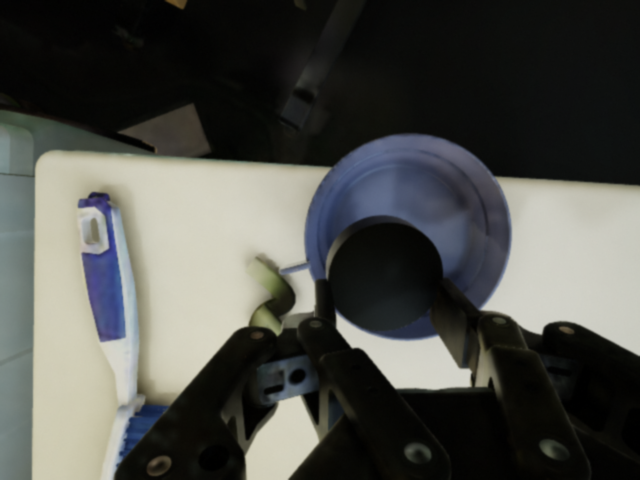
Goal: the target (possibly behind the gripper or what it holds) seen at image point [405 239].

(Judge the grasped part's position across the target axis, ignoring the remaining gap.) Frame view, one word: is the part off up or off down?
down

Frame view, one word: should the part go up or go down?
up

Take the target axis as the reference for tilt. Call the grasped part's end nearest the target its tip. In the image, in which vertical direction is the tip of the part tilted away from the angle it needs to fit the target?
Up

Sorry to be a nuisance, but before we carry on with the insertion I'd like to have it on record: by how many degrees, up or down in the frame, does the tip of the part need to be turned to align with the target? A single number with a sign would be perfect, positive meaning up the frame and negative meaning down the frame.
-11°

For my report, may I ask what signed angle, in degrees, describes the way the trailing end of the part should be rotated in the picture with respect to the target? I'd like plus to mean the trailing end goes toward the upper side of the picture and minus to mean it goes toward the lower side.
+11°

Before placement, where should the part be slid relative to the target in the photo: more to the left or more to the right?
It should be slid more to the right.

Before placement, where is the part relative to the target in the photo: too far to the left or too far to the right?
It's too far to the left.

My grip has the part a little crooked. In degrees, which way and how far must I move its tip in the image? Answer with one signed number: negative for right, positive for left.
-10°
